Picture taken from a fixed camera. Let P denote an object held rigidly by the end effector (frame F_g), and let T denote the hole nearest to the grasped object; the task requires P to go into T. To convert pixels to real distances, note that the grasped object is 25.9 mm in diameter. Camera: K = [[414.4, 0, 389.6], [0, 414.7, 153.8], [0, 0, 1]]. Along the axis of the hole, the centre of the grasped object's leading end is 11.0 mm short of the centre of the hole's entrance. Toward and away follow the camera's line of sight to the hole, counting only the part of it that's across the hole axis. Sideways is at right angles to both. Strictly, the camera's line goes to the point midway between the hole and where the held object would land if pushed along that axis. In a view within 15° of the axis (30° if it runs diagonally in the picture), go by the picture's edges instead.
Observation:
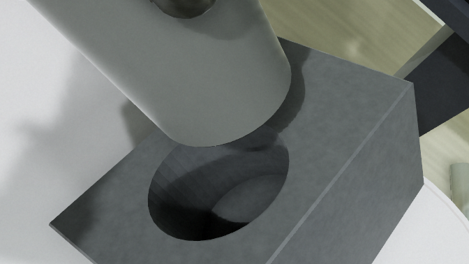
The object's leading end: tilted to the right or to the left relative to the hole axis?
Right

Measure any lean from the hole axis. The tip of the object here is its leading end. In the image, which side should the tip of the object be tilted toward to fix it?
Left

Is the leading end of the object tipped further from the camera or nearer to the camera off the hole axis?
Further

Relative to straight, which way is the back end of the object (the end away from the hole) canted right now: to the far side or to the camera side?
Camera side

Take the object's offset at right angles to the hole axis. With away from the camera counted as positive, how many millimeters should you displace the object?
-6.8 mm

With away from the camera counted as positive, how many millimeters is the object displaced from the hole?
6.8 mm

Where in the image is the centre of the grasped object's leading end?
(225, 90)

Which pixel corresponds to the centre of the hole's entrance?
(219, 174)

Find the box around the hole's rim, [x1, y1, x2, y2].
[147, 120, 288, 240]

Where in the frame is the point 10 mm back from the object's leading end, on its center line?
(197, 51)

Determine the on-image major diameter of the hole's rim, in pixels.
153 px

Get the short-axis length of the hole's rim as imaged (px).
105 px

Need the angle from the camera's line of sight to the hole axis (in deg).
44 degrees

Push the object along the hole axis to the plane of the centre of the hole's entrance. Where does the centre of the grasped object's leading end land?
(248, 128)

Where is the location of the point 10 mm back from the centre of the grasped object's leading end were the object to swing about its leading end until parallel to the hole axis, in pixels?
(199, 48)
